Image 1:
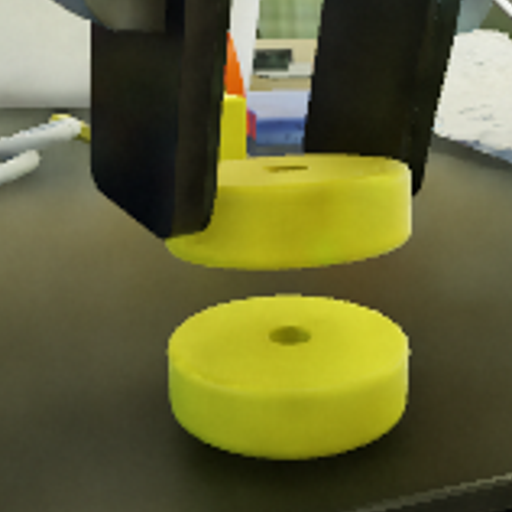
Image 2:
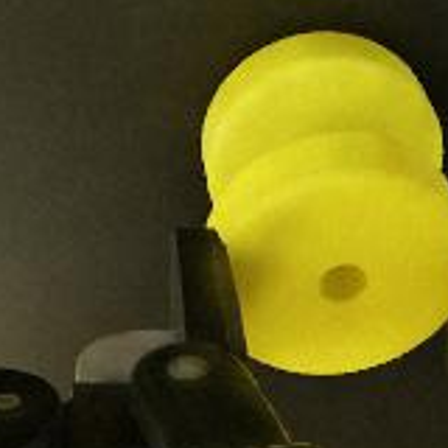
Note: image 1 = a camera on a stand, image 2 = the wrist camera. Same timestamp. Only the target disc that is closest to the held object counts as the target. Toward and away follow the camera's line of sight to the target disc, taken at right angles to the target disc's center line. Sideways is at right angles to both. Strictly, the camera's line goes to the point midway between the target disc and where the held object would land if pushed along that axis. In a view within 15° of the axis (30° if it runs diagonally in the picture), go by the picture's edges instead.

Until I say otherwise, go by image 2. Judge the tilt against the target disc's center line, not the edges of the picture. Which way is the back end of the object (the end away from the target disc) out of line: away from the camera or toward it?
Away from the camera
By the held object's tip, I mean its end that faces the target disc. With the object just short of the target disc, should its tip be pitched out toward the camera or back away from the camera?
Back away from the camera
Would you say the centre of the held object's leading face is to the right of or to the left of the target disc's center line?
left
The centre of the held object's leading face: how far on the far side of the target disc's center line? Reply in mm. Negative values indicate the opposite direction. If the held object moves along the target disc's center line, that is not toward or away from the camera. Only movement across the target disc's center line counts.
1
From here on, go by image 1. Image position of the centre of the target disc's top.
(289, 334)
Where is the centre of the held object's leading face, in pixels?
(289, 241)
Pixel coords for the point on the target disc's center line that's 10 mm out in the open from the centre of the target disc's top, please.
(289, 271)
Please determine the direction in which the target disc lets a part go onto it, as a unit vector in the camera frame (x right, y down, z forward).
[-0.02, 0.95, 0.32]
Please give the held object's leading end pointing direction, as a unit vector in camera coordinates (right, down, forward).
[0.04, 0.97, 0.25]
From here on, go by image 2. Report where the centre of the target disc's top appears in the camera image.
(328, 169)
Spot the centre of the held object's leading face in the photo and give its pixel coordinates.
(330, 233)
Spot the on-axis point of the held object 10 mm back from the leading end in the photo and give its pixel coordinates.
(342, 279)
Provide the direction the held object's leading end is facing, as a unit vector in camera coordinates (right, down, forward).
[-0.03, -0.59, 0.80]
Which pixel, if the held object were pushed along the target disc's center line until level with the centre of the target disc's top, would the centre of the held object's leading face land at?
(314, 182)
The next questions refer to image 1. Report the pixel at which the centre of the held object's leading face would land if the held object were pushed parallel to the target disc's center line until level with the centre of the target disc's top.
(289, 327)
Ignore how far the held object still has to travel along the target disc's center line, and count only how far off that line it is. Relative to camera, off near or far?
Far
